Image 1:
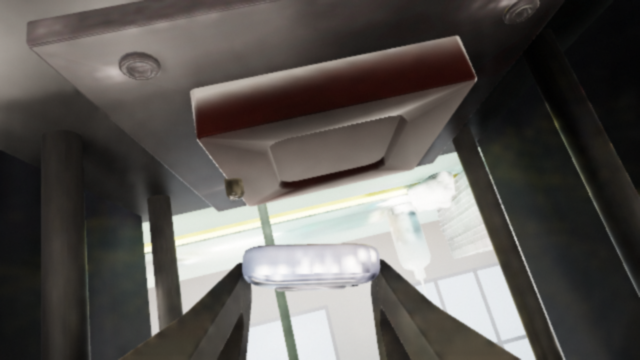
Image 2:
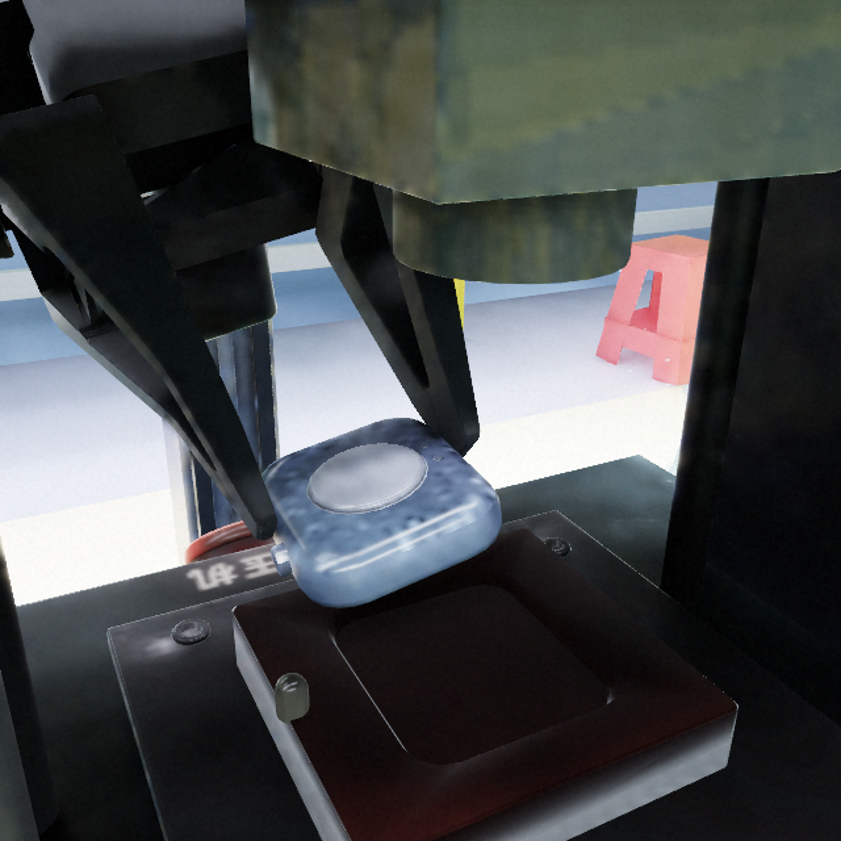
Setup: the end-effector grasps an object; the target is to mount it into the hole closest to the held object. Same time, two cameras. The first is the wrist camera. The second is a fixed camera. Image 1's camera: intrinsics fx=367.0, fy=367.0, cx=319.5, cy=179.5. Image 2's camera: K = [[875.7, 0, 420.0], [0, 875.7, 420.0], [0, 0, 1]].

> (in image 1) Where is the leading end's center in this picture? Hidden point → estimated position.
(310, 253)
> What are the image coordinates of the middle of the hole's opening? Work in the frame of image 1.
(336, 158)
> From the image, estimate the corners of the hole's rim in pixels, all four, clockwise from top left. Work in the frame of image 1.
(261, 143), (414, 110), (386, 168), (280, 192)
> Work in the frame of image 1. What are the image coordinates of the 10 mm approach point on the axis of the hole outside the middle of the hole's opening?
(342, 183)
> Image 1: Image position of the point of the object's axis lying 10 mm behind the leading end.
(310, 285)
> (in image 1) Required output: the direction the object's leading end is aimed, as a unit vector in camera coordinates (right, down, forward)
[-0.03, -0.95, 0.31]
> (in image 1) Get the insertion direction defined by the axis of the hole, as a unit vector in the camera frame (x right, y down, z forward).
[-0.23, -0.92, 0.31]
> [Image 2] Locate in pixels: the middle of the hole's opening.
(466, 651)
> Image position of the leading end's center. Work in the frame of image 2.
(377, 521)
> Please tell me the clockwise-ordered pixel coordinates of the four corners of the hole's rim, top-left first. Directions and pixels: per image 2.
(315, 615), (498, 563), (637, 693), (421, 776)
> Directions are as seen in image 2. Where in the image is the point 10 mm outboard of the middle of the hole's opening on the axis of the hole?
(468, 612)
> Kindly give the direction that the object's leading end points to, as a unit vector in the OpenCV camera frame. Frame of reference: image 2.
[0.17, 0.86, 0.48]
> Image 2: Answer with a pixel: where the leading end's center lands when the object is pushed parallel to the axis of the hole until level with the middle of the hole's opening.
(379, 656)
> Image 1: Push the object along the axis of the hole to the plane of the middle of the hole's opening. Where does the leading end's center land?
(289, 161)
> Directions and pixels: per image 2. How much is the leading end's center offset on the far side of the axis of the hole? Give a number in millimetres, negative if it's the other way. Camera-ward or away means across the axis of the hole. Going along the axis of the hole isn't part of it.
-2
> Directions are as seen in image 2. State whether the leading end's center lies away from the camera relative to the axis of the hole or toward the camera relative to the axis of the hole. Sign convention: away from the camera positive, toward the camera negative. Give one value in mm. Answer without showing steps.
-2
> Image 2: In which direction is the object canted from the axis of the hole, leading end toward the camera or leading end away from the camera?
Away
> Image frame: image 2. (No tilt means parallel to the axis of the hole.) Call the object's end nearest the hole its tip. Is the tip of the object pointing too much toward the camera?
No
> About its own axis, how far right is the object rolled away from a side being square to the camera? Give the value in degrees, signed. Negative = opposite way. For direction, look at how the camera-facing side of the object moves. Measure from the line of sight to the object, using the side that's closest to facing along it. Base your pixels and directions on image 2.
+14
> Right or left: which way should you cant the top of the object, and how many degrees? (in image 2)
Right, 10 degrees
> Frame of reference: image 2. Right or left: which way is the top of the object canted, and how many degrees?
Left, 10 degrees
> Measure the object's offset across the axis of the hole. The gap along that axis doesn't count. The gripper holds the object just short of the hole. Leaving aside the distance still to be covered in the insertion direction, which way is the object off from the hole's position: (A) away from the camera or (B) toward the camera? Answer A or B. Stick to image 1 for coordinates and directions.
B
